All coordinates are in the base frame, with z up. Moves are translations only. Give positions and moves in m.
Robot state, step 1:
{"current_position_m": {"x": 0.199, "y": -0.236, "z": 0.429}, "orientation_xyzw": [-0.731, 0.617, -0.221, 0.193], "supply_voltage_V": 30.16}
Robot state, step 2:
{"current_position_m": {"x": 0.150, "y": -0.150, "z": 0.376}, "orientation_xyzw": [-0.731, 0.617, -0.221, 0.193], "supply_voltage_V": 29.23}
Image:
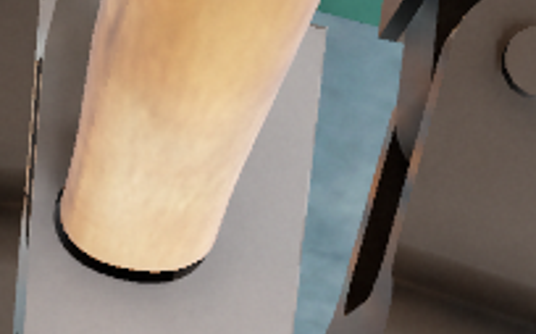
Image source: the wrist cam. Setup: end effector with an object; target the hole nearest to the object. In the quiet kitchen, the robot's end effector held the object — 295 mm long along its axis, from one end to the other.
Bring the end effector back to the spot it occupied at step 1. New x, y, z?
{"x": 0.199, "y": -0.236, "z": 0.429}
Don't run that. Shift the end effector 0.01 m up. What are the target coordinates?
{"x": 0.150, "y": -0.150, "z": 0.386}
